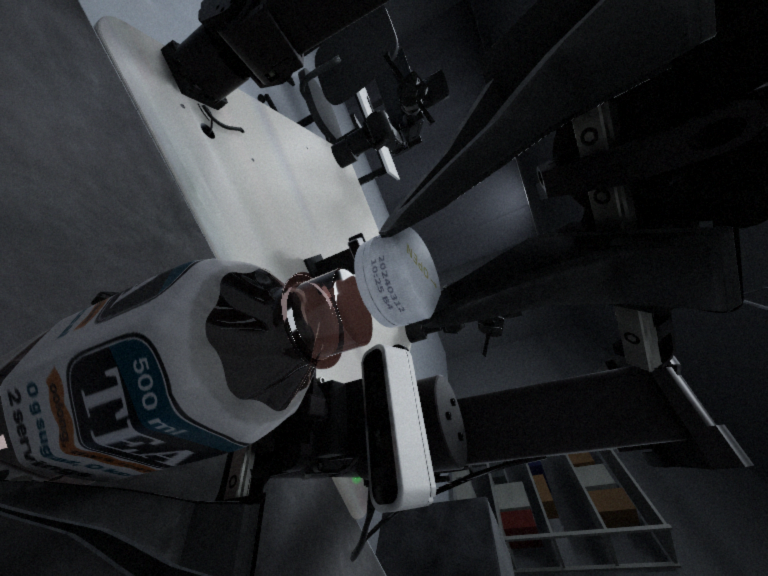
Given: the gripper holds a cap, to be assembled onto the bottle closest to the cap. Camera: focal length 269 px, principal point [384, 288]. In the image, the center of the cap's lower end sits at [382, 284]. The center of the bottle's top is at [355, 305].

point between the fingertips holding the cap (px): [401, 282]
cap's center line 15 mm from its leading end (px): [422, 269]
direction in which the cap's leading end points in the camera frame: [-0.84, 0.29, 0.47]
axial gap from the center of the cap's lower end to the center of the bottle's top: 7.0 mm
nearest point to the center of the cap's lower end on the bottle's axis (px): [376, 298]
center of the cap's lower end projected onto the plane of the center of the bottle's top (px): [363, 290]
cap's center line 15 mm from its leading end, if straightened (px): [424, 268]
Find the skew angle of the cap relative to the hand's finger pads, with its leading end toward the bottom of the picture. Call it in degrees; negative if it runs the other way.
1
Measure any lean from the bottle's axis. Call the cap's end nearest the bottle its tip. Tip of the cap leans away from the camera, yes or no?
Yes
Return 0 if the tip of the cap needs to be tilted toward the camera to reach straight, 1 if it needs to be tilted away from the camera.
0
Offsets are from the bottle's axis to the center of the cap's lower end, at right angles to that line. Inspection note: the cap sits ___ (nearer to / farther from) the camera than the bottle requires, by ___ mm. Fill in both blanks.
Farther from, 11.4 mm
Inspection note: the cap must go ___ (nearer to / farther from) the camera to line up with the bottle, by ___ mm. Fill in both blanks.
Nearer to, 11.4 mm
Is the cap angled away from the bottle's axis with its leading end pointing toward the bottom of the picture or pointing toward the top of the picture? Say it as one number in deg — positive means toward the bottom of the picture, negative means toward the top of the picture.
-1
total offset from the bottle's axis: 11.9 mm
